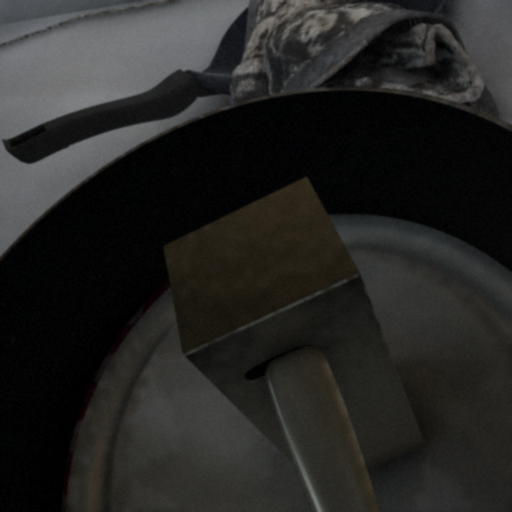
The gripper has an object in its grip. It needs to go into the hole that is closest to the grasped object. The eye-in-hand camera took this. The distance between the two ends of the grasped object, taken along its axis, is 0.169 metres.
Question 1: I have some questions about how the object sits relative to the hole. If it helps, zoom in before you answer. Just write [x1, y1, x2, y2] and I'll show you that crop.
[120, 200, 420, 500]
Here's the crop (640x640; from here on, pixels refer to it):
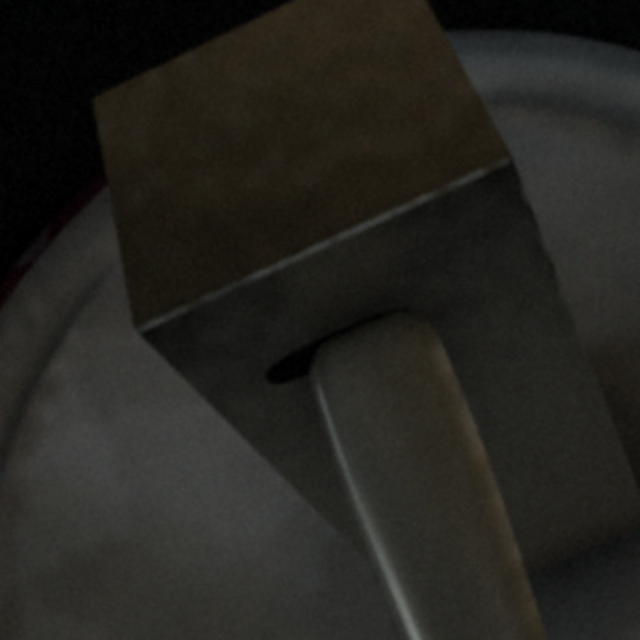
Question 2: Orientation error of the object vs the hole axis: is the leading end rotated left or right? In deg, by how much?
0 deg
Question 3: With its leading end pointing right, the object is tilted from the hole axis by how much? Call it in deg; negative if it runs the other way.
0
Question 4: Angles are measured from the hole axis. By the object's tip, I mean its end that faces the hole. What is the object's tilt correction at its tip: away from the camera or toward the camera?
The tip needs 8° away from the camera.
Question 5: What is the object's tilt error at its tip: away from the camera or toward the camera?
The tip is off by 8° toward the camera.
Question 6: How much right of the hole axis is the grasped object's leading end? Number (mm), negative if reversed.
3.0
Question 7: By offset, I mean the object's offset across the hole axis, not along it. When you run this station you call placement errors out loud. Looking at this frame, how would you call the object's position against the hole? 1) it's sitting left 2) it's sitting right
2
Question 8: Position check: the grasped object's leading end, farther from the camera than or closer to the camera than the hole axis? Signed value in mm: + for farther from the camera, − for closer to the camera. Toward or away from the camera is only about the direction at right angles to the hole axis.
-4.7
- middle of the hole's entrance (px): (338, 345)
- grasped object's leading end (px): (362, 329)
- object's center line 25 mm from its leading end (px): (446, 561)
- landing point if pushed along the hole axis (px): (356, 314)
